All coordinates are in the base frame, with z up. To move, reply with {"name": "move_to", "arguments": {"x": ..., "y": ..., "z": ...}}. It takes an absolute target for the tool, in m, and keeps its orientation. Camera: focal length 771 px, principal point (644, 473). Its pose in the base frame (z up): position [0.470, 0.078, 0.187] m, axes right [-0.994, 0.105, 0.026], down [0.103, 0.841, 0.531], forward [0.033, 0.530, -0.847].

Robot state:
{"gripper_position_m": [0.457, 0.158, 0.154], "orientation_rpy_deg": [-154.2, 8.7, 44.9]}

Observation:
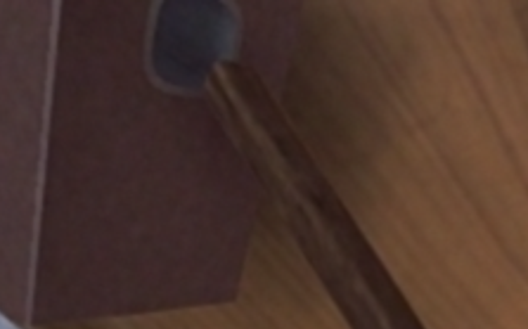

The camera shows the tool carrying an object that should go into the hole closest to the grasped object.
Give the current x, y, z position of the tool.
[0.457, 0.158, 0.154]
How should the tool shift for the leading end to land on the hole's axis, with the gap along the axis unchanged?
{"name": "move_to", "arguments": {"x": 0.455, "y": 0.159, "z": 0.150}}
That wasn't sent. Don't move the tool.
{"name": "move_to", "arguments": {"x": 0.457, "y": 0.158, "z": 0.154}}
